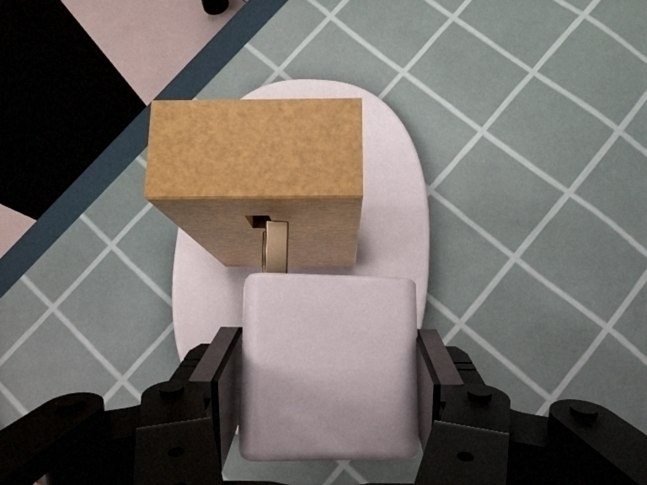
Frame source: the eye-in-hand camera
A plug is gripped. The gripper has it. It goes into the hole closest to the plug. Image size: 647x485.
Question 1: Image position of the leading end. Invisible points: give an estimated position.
(275, 226)

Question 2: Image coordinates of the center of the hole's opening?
(260, 222)

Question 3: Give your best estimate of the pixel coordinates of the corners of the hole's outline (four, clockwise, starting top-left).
(244, 215), (268, 215), (275, 228), (252, 228)

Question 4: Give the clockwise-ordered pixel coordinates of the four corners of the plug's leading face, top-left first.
(265, 219), (289, 221), (283, 233), (262, 232)

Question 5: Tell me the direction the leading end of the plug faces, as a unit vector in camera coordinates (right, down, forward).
[0.01, -0.98, 0.22]

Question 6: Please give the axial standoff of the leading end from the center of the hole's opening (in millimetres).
3.5 mm

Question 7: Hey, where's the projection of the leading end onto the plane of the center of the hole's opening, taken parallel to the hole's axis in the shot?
(275, 214)

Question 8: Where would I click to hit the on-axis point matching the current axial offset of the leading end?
(260, 233)

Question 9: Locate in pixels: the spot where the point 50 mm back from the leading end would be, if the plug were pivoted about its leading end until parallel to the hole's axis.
(270, 410)

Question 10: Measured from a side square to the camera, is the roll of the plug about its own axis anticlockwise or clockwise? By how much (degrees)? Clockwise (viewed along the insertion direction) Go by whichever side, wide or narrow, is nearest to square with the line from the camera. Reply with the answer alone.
Clockwise, 4°

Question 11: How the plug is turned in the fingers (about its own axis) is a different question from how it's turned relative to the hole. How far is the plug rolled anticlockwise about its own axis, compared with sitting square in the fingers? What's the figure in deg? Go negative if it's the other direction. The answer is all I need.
-11

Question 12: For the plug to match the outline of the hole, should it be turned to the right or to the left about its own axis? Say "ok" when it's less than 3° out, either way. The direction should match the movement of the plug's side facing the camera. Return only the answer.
Left

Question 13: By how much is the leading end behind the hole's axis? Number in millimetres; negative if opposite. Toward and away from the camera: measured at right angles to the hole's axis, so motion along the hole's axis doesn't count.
-8.7

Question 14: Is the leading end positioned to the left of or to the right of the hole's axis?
Right

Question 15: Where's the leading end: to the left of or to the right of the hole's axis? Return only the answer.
Right
